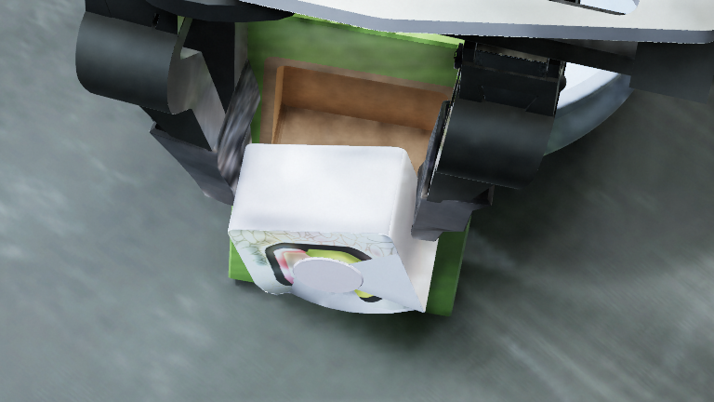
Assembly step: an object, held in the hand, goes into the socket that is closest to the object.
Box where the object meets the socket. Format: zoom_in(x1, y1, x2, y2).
zoom_in(110, 0, 490, 380)
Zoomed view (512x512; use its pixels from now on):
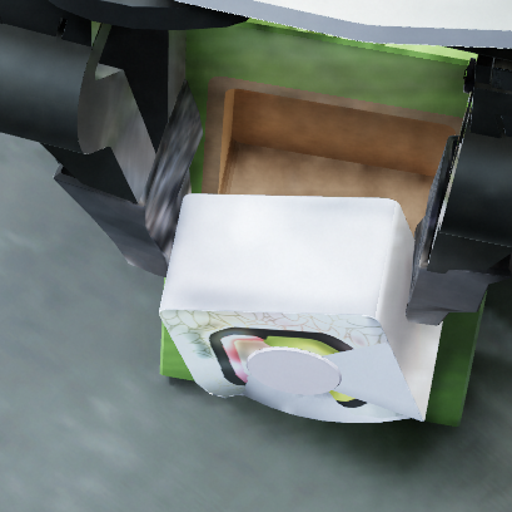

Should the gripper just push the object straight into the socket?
No. Twist the object 17° clockwise, as seen from its back end. Then push it straight in.

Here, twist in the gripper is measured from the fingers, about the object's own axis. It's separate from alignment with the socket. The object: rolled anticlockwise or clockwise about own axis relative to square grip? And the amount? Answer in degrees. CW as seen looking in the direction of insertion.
14° anticlockwise
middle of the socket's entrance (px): (333, 168)
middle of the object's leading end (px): (316, 253)
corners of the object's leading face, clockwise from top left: (180, 191), (397, 195), (447, 314), (239, 308)
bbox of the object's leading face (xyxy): [180, 191, 447, 314]
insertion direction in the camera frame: [0.16, -0.86, 0.48]
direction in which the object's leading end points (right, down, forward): [0.16, -0.87, 0.47]
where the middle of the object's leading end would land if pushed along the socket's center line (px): (332, 168)
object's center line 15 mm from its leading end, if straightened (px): (301, 332)
